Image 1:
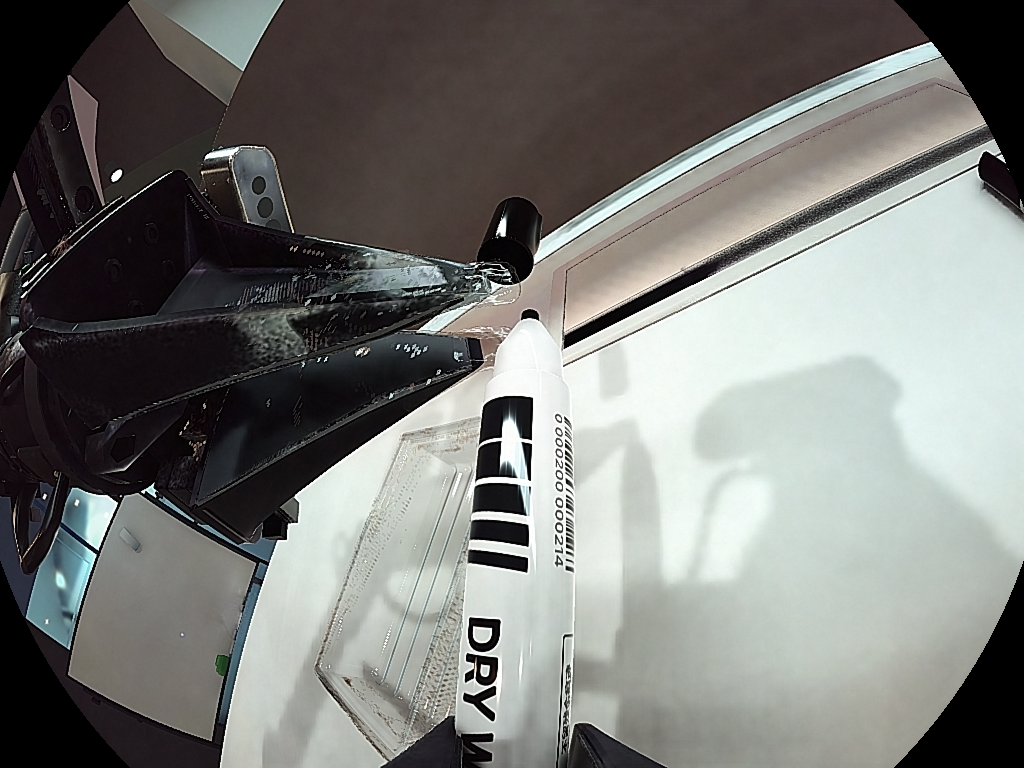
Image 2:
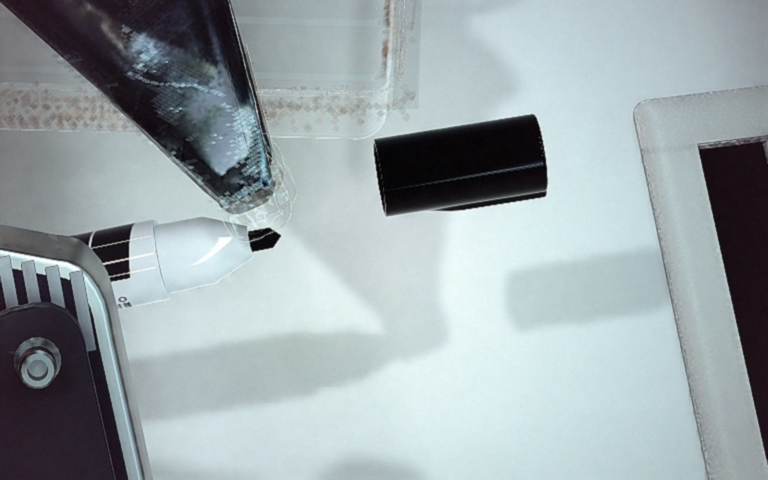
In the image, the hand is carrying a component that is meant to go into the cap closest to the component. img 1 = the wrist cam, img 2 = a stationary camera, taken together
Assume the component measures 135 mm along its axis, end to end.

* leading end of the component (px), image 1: [530, 309]
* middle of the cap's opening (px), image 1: [505, 261]
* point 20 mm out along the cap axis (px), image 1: [494, 306]
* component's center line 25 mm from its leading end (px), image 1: [527, 404]
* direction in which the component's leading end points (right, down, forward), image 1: [0.05, -0.80, 0.60]
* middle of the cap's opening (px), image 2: [379, 178]
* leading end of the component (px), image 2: [281, 235]
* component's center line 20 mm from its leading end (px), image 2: [178, 255]
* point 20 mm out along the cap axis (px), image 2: [275, 194]
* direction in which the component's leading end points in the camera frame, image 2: [0.98, -0.19, -0.04]
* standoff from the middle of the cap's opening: 20.0 mm
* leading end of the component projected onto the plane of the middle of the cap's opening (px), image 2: [385, 219]
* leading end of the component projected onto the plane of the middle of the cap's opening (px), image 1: [535, 264]

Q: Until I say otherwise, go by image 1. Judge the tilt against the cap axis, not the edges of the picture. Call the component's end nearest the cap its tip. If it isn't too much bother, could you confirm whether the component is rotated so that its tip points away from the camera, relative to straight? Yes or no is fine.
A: No

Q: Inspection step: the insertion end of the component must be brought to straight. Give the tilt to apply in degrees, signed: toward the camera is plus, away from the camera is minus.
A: -4.5°

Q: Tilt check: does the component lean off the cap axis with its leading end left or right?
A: left

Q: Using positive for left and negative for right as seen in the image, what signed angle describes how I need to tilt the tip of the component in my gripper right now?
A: -3.9°
